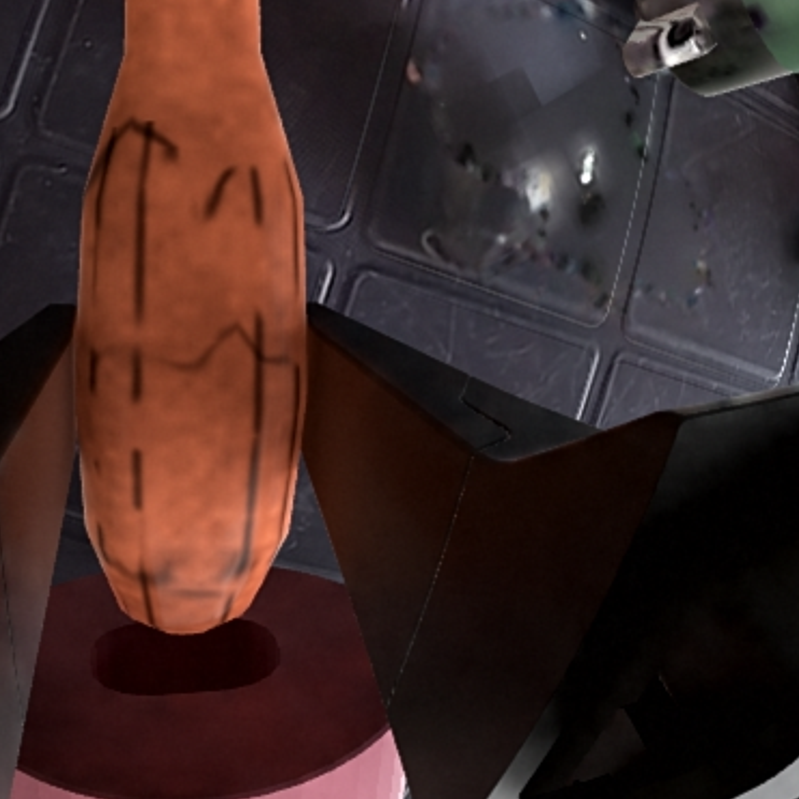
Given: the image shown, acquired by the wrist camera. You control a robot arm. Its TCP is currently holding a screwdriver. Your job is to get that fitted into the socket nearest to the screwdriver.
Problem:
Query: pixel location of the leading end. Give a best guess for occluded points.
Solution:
(183, 614)

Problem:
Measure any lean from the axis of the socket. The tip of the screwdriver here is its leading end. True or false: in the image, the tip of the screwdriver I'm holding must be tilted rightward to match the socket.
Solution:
True

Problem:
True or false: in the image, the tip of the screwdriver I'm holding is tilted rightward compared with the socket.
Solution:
False

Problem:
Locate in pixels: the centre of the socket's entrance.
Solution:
(184, 653)

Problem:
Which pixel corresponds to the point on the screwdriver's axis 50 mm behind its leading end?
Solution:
(191, 305)

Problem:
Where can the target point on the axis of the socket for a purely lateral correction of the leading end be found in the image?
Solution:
(182, 590)

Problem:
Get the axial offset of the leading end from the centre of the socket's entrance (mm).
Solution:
12.6 mm

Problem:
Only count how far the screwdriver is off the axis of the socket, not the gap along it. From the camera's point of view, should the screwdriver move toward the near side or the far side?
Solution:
Toward the far side.

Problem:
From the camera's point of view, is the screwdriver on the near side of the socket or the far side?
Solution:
The near side.

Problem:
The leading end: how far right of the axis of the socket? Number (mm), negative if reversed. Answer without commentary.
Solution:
0.0

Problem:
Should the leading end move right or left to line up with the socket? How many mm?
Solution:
0.0 mm

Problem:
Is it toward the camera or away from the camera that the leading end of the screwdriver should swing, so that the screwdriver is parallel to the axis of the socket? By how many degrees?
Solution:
Toward, 8°

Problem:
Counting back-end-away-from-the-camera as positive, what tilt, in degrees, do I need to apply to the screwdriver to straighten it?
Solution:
8 degrees

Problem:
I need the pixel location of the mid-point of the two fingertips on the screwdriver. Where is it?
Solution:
(169, 339)

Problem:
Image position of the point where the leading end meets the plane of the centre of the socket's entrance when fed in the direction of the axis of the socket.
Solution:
(185, 680)
